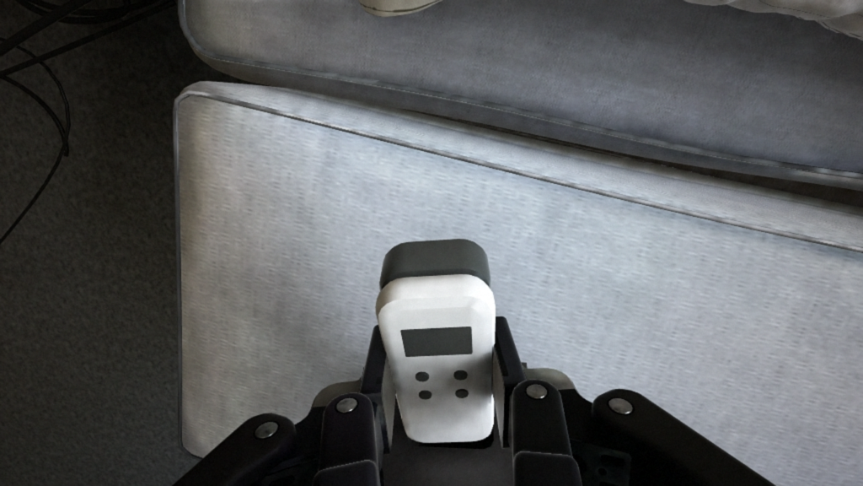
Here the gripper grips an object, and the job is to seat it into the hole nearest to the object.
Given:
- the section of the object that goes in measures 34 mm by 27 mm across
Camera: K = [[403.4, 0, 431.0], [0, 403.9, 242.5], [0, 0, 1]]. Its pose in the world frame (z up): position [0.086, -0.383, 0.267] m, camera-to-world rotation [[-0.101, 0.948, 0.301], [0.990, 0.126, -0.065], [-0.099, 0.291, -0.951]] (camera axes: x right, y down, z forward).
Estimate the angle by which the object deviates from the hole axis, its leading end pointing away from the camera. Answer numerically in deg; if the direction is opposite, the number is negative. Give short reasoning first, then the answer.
If it were straight, the object would be seen about 36° from end-on
It's seen about 30° from end-on
Its back end leans 36 - 30 = 6° closer to the camera, so its leading end points farther from the camera
Answer: 6

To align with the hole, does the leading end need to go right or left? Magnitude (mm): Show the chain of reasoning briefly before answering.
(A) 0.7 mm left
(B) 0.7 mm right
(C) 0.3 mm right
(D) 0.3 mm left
Leading end at (449, 413), hole at (451, 416)
Gap along the axis ≈ 6.3 mm
Pushed straight in, it lands at (450, 422)
Its miss has a component of 1.7 px left
Scale that way ≈ 2.39 px/mm
Offset = 1.7 / 2.39 = 0.7 mm
Answer: B

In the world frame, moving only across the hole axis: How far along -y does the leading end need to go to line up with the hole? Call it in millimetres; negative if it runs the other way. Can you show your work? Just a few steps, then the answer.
Move right ≈ 0.7 mm, along [-0.20, 0.97, -0.13]
Move farther from the camera ≈ 3.0 mm, along [-0.22, -0.17, -0.96]
y: 0.7 × 0.97 + 3.0 × -0.17 = 0.2 mm
Answer: -0.2

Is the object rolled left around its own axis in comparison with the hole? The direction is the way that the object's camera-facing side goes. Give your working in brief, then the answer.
Across its leading end, its midline runs from (417, 414) to (480, 411)
Matched to the hole, that would run from (418, 411) to (481, 414)
So it's rolled about 4° right
Answer: no

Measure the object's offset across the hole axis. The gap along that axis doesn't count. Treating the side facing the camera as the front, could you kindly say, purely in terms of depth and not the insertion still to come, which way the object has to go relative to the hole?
Toward the back

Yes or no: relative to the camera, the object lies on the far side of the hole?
No

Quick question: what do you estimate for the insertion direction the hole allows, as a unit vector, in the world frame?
[0.95, 0.16, -0.25]

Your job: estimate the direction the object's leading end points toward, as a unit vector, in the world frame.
[0.92, 0.15, -0.35]

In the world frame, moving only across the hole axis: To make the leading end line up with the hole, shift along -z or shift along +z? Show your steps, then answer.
Move right ≈ 0.7 mm, along [-0.20, 0.97, -0.13]
Move farther from the camera ≈ 3.0 mm, along [-0.22, -0.17, -0.96]
z: 0.7 × -0.13 + 3.0 × -0.96 = -3.0 mm
Answer: -z

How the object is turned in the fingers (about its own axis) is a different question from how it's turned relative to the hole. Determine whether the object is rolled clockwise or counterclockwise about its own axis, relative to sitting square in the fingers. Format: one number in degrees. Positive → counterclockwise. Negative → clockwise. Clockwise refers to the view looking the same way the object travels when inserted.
-3

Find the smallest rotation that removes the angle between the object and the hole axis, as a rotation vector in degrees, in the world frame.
[1, -6, 0]

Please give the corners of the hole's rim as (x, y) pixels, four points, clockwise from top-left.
(414, 387), (492, 389), (494, 449), (405, 445)

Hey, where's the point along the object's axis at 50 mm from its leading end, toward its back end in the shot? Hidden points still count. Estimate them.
(440, 331)

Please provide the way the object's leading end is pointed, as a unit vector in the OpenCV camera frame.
[0.09, 0.79, 0.60]

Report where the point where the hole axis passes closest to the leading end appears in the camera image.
(450, 406)

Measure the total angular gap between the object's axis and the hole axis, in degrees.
6°
